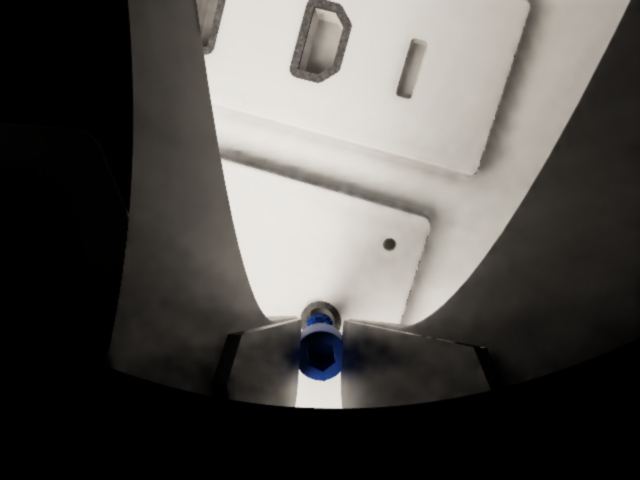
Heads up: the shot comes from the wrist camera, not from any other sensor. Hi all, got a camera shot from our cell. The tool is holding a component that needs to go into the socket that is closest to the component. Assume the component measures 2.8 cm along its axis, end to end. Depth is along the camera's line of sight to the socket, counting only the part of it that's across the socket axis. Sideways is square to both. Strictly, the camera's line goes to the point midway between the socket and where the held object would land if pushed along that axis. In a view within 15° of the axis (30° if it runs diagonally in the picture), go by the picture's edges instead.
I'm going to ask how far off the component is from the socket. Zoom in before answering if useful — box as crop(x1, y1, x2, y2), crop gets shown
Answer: crop(270, 280, 370, 380)
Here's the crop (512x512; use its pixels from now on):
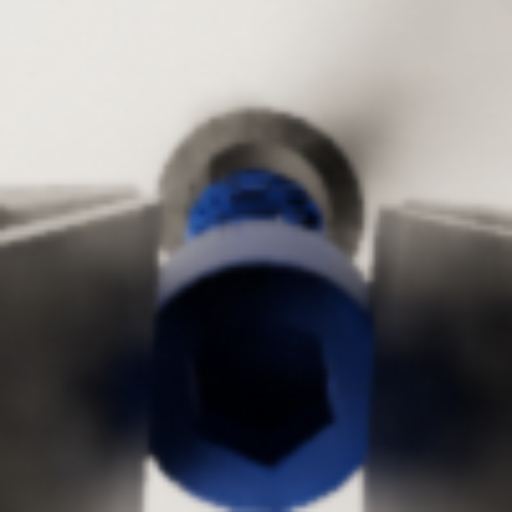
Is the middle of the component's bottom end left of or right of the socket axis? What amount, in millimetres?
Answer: Right, 0.4 mm
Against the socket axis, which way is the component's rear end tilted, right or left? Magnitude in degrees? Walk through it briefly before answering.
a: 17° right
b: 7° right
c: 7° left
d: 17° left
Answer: Leading end at (255, 234)
20 mm back along its center line: (258, 338)
If it were straight, that would be at (204, 339)
The difference has a component of 48.5 px right
At about 19.58 px/mm, that's 48.5 / 19.58 = 2.5 mm
Its rear end leans asin(2.5 / 20) = 7° that way, so its leading end points left
Answer: b
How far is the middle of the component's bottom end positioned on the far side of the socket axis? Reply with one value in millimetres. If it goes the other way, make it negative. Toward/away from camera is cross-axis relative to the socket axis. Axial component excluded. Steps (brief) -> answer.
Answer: Leading end at (255, 234), socket at (258, 212)
Gap along the axis ≈ 3.1 mm
Pushed straight in, it lands at (261, 220)
Its miss has a component of 5.6 px away from the camera
Scale that way ≈ 16.02 px/mm
Offset = 5.6 / 16.02 = 0.3 mm
Answer: +0.3
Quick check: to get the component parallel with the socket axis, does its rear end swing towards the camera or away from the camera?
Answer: Away
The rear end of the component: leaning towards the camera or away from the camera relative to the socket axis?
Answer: Towards
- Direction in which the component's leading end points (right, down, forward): [-0.01, -0.09, 1.00]
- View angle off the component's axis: 15°
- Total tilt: 8°
